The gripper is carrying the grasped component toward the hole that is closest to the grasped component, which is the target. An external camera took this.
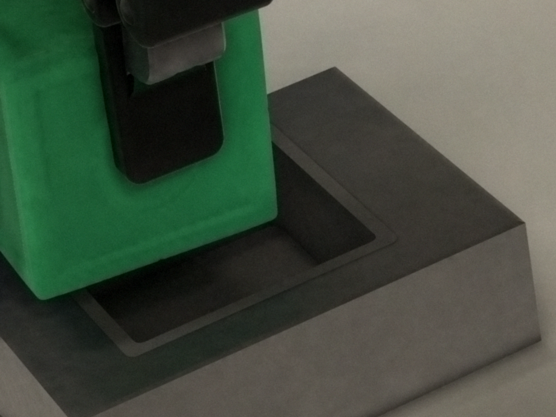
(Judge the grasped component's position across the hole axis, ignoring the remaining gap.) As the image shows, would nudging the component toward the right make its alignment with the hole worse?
No
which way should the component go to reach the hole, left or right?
right
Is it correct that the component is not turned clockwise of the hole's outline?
No
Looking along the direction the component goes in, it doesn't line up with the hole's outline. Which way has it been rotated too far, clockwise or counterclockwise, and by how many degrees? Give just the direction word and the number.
clockwise 2
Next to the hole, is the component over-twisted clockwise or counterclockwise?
clockwise
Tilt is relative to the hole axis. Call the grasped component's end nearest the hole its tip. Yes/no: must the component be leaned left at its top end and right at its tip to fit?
yes
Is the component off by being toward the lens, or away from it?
Toward the lens, 1 mm.
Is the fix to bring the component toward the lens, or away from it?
Away from the lens, 1 mm.
